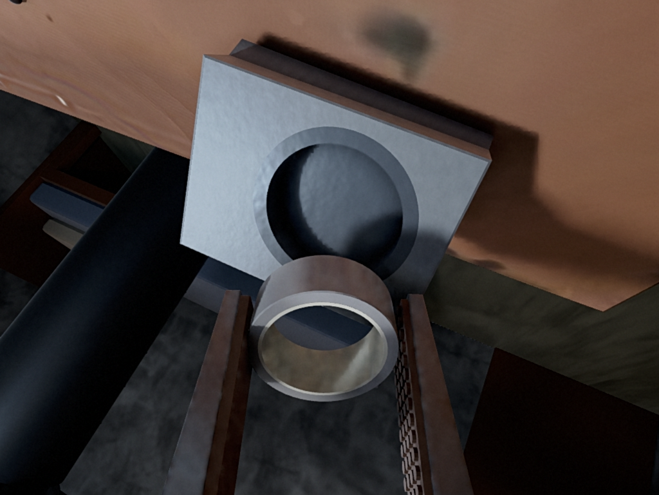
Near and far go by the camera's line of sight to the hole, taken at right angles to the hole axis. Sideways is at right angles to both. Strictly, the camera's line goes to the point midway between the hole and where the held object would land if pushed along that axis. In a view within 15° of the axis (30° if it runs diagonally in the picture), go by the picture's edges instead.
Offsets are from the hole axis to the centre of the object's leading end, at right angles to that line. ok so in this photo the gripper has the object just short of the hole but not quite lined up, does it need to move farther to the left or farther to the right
farther to the left
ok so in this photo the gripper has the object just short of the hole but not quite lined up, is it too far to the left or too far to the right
too far to the right
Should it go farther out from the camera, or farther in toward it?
Farther in toward the camera, 26 mm.
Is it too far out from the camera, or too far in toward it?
Too far out from the camera, 26 mm.
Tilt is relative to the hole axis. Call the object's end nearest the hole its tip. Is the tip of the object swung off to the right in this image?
No.
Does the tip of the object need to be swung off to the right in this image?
Yes.
